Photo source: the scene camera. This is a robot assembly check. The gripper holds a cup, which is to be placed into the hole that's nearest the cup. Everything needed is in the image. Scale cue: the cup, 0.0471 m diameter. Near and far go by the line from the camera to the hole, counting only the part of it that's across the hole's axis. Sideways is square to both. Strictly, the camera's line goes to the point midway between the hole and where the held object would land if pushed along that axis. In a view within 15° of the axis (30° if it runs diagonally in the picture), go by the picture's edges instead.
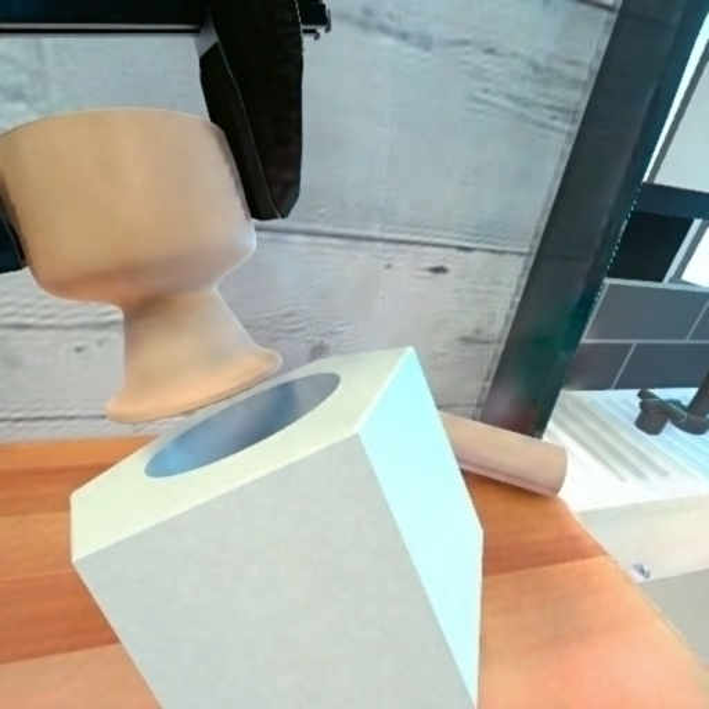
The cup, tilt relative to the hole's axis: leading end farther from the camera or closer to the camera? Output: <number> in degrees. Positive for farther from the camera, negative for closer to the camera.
+7
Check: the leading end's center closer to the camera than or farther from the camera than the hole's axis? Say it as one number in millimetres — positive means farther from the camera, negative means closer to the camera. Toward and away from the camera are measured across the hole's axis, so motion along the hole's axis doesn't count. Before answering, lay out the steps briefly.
Leading end at [201, 385], hole at [248, 416]
Gap along the axis ≈ 10.6 mm
Pushed straight in, it lands at [219, 422]
Its miss has a component of 7.5 px farther from the camera
Scale that way ≈ 0.81 px/mm
Offset = 7.5 / 0.81 = 9.3 mm
=> +9.3
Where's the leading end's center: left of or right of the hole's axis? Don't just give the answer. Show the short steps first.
Leading end at [201, 385], hole at [248, 416]
Gap along the axis ≈ 10.6 mm
Pushed straight in, it lands at [219, 422]
Its miss has a component of 28.2 px left
Scale that way ≈ 4.2 px/mm
Offset = 28.2 / 4.2 = 6.7 mm
=> left
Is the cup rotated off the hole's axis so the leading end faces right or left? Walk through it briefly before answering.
Leading end at [201, 385]
50 mm back along its center line: [129, 179]
If it were straight, that would be at [105, 193]
The difference has a component of 28.4 px right
At about 4.75 px/mm, that's 28.4 / 4.75 = 6.0 mm
Its tail end leans asin(6.0 / 50) = 7° that way, so its leading end points left
=> left
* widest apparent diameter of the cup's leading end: 184 px
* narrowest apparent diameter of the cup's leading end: 38 px
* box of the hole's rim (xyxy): [145, 372, 340, 477]
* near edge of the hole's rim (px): [264, 439]
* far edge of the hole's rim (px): [237, 402]
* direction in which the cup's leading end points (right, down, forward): [0.22, 0.94, 0.25]
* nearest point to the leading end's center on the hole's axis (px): [229, 377]
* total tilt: 10 degrees
